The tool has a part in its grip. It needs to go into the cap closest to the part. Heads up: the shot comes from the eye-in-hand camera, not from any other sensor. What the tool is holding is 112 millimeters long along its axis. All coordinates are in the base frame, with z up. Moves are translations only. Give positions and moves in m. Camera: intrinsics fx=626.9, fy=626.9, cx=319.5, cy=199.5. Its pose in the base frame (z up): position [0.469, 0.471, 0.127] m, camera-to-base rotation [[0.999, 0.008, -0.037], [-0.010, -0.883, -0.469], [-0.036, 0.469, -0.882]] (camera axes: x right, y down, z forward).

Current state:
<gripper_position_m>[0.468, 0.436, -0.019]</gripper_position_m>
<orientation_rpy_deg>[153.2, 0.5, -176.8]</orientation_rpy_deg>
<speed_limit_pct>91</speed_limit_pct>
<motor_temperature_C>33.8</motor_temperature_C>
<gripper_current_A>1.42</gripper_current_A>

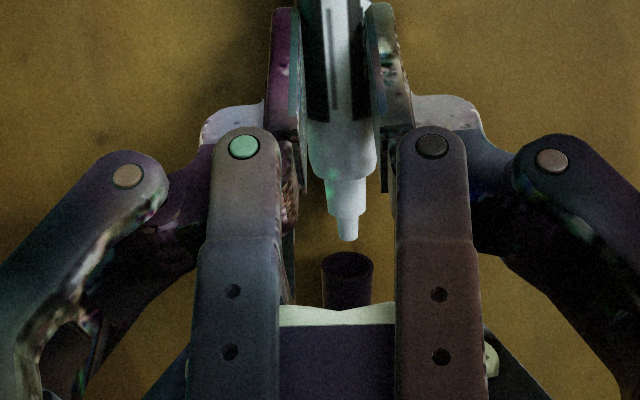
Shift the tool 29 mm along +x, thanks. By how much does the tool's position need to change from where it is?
[0.029, 0.000, 0.000]
